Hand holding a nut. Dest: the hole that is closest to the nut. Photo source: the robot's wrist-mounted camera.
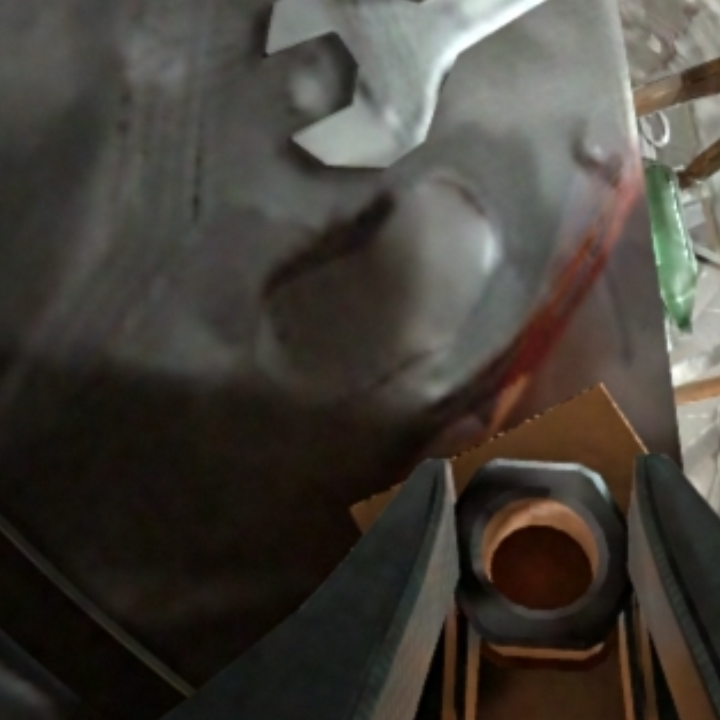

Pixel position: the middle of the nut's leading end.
(541, 575)
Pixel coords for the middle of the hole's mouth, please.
(542, 580)
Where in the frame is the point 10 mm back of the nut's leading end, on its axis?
(540, 560)
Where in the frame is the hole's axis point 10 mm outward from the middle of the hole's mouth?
(541, 562)
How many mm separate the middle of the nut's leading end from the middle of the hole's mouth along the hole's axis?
Can't tell exactly when looking along the axis: about 0 to 9 mm. A look from the side would settle it.
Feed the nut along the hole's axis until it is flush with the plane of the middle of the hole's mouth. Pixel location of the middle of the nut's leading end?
(541, 577)
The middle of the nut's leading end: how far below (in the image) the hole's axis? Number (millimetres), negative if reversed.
0
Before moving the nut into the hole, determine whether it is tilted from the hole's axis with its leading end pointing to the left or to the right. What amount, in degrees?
0°
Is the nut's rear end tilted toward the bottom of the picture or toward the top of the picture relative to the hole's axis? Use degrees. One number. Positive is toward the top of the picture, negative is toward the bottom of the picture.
-3
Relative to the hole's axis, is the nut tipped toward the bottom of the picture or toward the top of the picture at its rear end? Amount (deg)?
down, 3°
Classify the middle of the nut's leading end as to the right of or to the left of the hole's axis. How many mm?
0 mm
